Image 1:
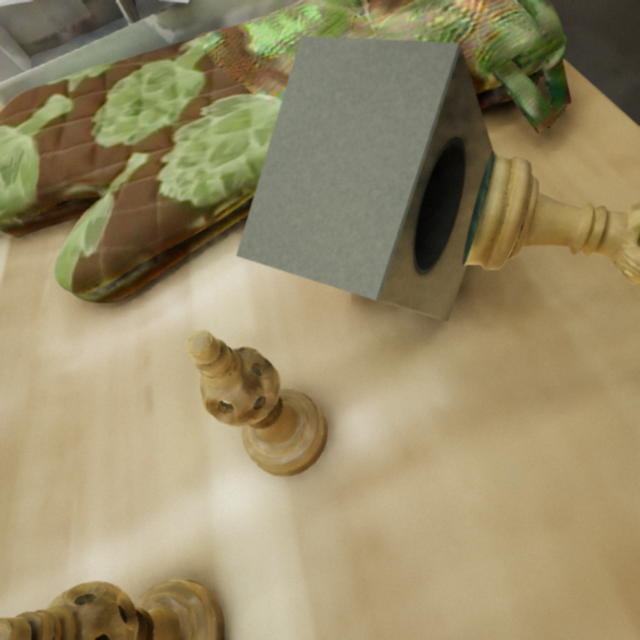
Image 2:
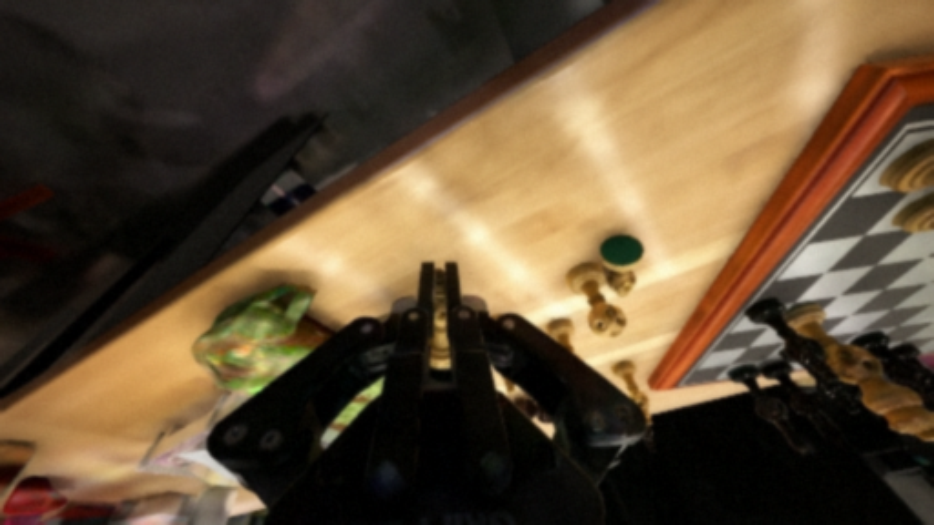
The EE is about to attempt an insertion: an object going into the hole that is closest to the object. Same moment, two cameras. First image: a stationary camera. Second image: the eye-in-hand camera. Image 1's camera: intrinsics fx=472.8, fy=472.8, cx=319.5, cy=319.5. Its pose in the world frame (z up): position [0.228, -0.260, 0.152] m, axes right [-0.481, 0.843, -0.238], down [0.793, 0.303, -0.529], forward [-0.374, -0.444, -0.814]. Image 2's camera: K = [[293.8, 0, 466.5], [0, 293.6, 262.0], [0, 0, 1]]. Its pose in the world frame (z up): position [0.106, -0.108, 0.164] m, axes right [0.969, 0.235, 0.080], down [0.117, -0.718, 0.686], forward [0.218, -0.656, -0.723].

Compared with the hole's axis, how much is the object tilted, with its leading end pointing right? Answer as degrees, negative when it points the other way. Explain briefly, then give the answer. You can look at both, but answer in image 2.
Leading end at (443, 352)
50 mm back along its center line: (440, 295)
If it were straight, that would be at (459, 307)
The difference has a component of 21.8 px left
At about 1.71 px/mm, that's 21.8 / 1.71 = 12.7 mm
Its rear end leans asin(12.7 / 50) = 15° that way, so its leading end points right
Final answer: 15
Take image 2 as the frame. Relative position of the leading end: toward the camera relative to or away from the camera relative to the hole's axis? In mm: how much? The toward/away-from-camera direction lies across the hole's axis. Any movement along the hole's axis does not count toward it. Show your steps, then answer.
Image 2: leading end at (443, 352), hole at (443, 358)
Image 1: leading end at (476, 210), hole at (440, 209)
Let g be the gap along the axis, d the offset away from image 2's camera, and s the offset to the right in image 2
s ≈ -1.8 mm
In image 2 it looks 3.8 mm out along the axis: 0.51 g + 0.86 d + 0.01 s = 3.8
In image 1 it looks 8.7 mm out along the axis: 0.96 g + 0.14 d - 0.25 s = 8.7
Solving: g = 8.7 mm, d = -0.7 mm
Final answer: Toward, 0.7 mm
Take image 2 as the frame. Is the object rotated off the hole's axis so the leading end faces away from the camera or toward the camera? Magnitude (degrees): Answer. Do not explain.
Toward, 7°
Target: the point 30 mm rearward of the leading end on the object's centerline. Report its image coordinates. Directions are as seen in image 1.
(603, 233)
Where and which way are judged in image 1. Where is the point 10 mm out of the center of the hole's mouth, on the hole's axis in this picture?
(479, 217)
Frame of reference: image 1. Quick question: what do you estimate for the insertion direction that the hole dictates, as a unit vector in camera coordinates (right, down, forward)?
[-0.84, -0.30, 0.44]
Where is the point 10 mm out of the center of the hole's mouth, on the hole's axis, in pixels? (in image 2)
(446, 351)
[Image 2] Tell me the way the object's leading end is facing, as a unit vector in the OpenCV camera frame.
[-0.01, 0.84, 0.54]
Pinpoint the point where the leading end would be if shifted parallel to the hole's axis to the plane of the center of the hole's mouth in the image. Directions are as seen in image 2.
(440, 358)
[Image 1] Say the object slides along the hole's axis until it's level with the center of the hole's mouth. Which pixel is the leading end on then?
(443, 203)
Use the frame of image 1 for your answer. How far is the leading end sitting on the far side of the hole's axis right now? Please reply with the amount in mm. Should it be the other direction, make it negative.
1.2
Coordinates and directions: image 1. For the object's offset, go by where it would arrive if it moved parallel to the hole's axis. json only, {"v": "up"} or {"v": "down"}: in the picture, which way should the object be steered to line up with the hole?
{"v": "down"}
